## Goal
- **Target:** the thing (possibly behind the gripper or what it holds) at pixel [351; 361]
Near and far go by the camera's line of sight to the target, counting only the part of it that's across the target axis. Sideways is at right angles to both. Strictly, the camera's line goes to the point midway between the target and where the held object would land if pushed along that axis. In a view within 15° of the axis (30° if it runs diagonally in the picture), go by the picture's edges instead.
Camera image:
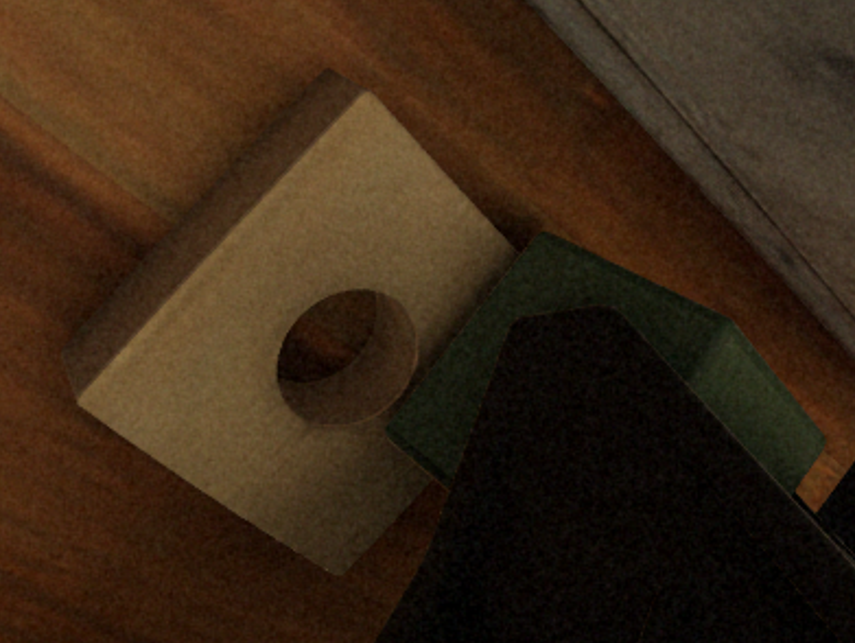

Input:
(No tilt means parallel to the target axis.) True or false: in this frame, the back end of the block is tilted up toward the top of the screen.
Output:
True

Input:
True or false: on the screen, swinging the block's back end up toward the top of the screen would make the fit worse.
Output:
True

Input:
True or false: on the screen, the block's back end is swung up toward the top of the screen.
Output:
True

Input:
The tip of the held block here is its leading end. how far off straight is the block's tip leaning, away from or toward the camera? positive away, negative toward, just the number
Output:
-3°

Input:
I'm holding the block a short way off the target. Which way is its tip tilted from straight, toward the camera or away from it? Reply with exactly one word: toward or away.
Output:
toward

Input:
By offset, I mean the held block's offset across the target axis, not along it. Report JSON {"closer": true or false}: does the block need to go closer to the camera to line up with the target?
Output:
{"closer": true}

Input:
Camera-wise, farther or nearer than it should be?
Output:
Farther

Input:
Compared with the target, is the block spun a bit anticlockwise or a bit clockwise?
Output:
anticlockwise

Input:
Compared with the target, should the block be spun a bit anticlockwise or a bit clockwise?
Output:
clockwise
